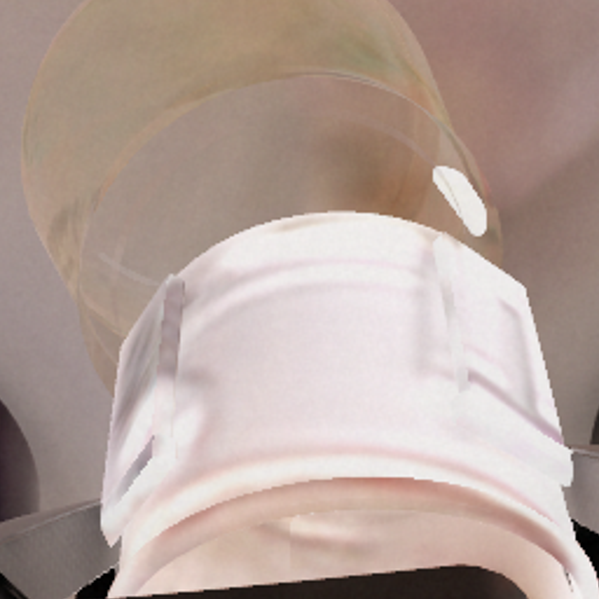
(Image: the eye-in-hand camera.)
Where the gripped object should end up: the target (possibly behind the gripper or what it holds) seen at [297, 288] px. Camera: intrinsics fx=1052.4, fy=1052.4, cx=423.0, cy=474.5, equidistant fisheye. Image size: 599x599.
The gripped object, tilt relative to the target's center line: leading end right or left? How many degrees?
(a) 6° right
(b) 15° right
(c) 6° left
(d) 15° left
b

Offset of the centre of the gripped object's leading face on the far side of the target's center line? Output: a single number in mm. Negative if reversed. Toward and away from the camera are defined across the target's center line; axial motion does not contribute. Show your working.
Leading end at (335, 367), target at (297, 288)
Gap along the axis ≈ 10.1 mm
Pushed straight on, it lands at (320, 336)
Its miss has a component of 53.8 px away from the camera
Scale that way ≈ 5.1 px/mm
Offset = 53.8 / 5.1 = 10.5 mm
Answer: 10.5

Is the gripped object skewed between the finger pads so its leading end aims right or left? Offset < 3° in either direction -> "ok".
ok

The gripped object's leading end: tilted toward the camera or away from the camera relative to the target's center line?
toward

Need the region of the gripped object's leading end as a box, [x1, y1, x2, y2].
[142, 209, 526, 488]

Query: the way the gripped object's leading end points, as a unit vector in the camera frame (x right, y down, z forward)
[-0.10, -0.77, 0.63]

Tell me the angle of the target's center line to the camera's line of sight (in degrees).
30°

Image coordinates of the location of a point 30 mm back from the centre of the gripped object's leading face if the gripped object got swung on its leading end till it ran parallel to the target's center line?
(386, 477)

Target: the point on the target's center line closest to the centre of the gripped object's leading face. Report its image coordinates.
(310, 317)
